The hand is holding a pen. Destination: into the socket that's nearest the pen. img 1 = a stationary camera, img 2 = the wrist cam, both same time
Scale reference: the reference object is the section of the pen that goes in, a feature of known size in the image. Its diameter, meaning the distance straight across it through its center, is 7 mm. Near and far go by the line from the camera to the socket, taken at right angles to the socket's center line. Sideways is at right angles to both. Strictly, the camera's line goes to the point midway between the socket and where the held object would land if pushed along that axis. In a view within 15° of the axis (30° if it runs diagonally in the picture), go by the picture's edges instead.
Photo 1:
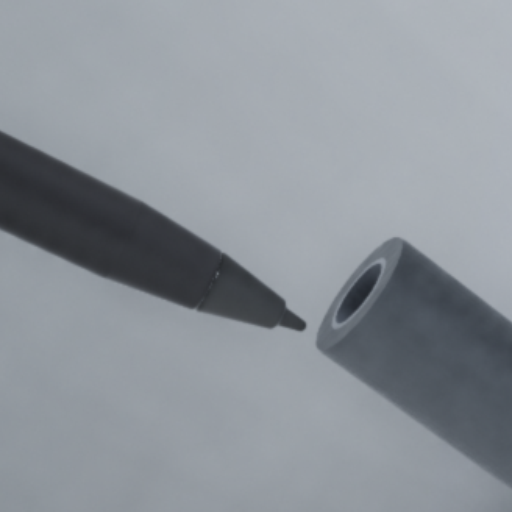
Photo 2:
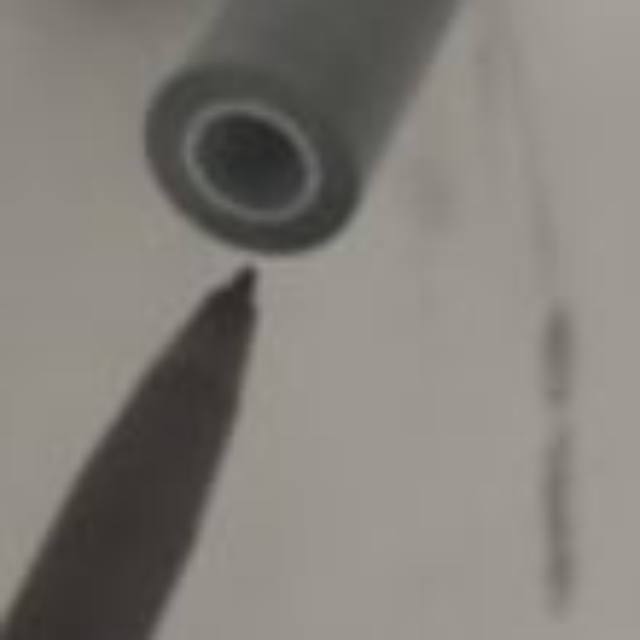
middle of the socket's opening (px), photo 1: [358, 293]
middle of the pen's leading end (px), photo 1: [306, 328]
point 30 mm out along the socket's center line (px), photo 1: [135, 127]
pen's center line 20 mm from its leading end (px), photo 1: [139, 248]
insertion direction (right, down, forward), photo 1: [0.77, 0.55, 0.34]
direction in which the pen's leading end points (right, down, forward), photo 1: [0.86, 0.40, 0.31]
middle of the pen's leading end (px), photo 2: [251, 267]
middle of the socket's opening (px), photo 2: [250, 163]
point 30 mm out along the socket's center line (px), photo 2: [81, 457]
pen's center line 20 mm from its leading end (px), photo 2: [142, 494]
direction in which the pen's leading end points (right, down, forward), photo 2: [0.35, -0.81, 0.48]
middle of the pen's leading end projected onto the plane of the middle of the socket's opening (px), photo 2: [264, 242]
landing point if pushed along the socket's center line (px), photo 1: [325, 342]
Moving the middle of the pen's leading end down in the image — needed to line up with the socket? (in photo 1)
no
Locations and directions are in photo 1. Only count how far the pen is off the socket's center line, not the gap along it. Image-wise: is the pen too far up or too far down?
Too far down
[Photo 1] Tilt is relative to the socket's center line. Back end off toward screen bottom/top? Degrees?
Toward screen bottom, 10.1°
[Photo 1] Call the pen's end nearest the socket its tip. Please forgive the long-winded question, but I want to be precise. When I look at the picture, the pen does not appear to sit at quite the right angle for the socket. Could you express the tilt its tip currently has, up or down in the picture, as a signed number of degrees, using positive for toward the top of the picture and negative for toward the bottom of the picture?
+10.1°
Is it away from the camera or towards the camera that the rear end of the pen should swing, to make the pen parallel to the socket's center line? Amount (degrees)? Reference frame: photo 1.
1.1° towards
